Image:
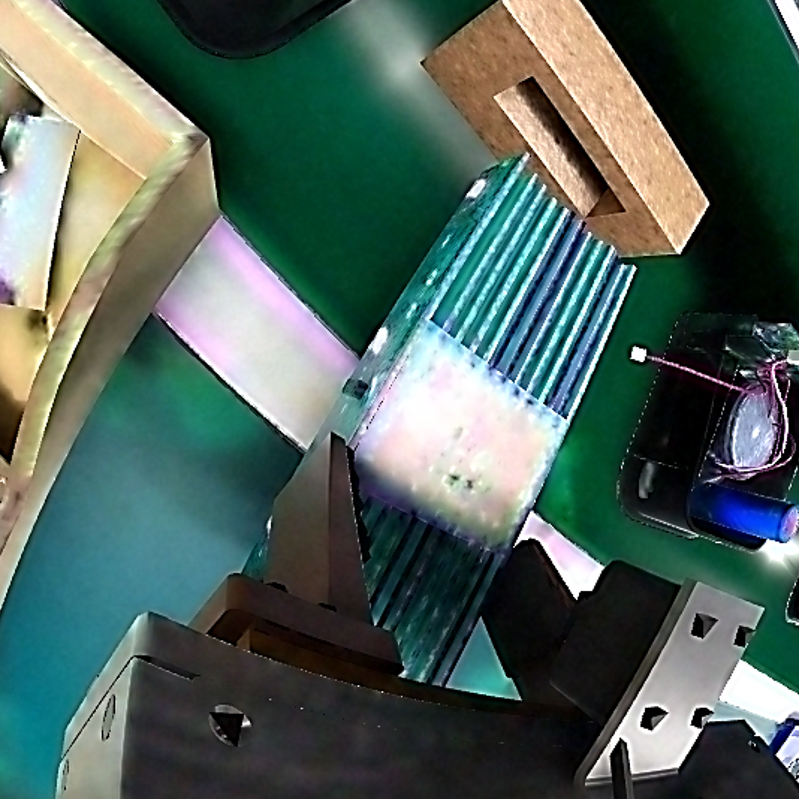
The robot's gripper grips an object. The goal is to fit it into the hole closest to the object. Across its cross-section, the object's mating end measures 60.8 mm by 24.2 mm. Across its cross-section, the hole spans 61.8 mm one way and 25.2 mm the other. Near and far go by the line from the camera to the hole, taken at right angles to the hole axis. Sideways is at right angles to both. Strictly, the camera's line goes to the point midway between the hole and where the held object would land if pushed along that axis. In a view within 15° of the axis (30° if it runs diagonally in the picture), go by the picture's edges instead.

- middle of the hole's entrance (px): [561, 153]
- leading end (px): [563, 218]
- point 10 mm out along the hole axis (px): [546, 169]
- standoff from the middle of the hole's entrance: 22 mm
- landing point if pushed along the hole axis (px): [594, 180]

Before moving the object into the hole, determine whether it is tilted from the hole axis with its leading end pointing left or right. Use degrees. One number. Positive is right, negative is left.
-9

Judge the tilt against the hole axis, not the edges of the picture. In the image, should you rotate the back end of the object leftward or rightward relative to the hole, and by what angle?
Leftward, 9°

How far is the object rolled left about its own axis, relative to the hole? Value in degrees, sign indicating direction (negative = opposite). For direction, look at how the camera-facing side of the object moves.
1

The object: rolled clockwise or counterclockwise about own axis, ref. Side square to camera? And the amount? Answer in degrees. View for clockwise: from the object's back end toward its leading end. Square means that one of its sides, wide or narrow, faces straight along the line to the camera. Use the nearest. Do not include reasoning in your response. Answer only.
clockwise, 31 degrees
